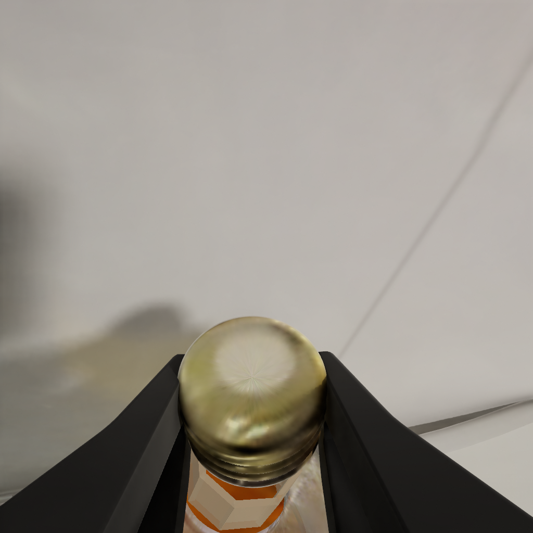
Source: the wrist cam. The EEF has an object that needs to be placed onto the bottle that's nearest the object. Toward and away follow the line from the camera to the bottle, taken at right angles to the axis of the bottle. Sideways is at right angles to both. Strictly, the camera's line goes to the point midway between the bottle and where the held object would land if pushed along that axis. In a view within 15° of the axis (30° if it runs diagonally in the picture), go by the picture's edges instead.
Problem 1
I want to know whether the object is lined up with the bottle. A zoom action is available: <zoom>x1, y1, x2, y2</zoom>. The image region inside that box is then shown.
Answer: <zoom>90, 260, 360, 530</zoom>
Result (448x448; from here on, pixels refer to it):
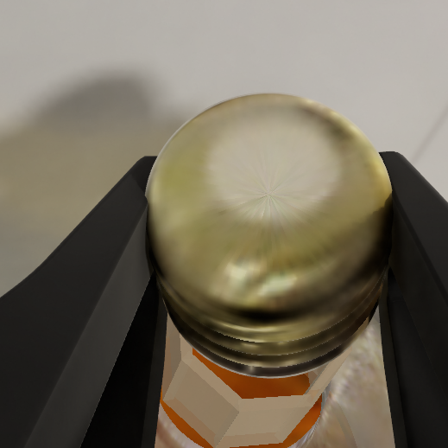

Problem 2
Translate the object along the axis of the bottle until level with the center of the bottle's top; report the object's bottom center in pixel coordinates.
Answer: (263, 274)

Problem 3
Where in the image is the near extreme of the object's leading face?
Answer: (216, 364)

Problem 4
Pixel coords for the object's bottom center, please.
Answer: (272, 259)

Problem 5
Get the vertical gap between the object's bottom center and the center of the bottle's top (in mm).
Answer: 4.5

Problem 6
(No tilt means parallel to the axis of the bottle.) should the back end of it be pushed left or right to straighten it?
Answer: right

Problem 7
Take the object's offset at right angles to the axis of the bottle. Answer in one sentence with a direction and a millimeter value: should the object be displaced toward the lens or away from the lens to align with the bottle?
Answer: It should be displaced 5.1 mm toward the lens.

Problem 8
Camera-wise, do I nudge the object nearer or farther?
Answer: nearer

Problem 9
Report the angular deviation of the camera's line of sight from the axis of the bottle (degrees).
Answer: 26

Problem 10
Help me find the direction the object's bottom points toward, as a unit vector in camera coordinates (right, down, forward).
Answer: [-0.03, 0.59, 0.80]

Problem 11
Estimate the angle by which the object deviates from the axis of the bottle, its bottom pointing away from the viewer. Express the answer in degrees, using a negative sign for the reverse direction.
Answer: 11

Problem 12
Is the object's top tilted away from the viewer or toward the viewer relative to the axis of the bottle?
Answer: Toward

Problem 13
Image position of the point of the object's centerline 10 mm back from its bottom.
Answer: (272, 228)

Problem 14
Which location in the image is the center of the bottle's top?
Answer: (265, 319)
